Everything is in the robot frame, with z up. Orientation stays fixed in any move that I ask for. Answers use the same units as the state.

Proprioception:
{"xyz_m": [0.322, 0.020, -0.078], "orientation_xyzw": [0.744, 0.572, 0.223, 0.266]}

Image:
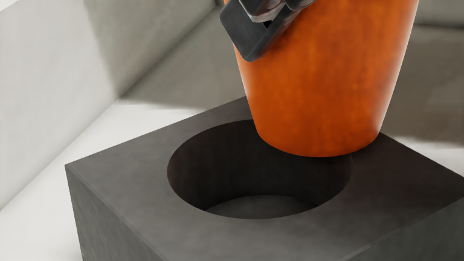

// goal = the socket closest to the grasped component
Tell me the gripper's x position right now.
0.322

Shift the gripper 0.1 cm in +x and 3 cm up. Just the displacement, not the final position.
[0.001, 0.000, 0.030]

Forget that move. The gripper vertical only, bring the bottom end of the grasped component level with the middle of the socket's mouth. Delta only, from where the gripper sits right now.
[0.000, 0.000, -0.003]
